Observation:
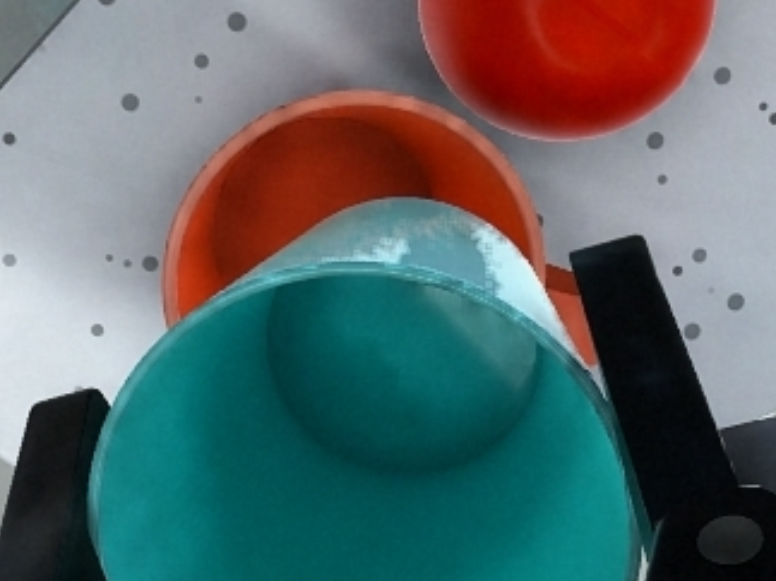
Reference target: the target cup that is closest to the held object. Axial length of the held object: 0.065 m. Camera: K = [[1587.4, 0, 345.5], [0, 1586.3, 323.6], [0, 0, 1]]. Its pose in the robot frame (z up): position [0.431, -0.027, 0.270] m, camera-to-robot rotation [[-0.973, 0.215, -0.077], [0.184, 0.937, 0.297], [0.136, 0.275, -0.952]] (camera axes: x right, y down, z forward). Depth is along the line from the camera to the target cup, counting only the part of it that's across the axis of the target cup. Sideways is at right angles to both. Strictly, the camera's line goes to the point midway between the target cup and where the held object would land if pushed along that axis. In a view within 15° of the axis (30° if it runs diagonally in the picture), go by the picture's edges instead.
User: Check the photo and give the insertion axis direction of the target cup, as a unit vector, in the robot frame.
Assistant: [0.00, 0.00, -1.00]
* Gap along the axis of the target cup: 37.5 mm
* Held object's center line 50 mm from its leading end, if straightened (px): (493, 485)

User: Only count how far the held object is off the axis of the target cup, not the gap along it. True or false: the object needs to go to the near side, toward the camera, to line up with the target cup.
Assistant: False

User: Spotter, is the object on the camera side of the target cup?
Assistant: Yes
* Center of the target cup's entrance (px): (357, 285)
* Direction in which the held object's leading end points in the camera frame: [0.09, -0.25, 0.96]
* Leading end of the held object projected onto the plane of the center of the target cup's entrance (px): (362, 268)
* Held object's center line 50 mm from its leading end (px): (376, 472)
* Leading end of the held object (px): (405, 339)
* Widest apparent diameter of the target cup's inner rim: 360 px
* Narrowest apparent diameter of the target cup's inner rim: 342 px
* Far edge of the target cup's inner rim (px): (442, 429)

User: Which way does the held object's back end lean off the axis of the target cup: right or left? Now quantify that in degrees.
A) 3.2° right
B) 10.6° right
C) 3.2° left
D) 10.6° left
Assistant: D

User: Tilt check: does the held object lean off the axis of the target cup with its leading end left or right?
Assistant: Right

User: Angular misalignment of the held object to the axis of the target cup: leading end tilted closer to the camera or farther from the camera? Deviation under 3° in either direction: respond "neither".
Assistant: Farther

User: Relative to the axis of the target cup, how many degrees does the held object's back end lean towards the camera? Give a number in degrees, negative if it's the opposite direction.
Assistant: +8.0

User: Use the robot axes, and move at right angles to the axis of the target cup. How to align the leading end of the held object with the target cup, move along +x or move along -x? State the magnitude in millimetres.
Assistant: +x, 1.2 mm

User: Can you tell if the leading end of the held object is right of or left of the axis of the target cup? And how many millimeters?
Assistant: Right, 1.9 mm
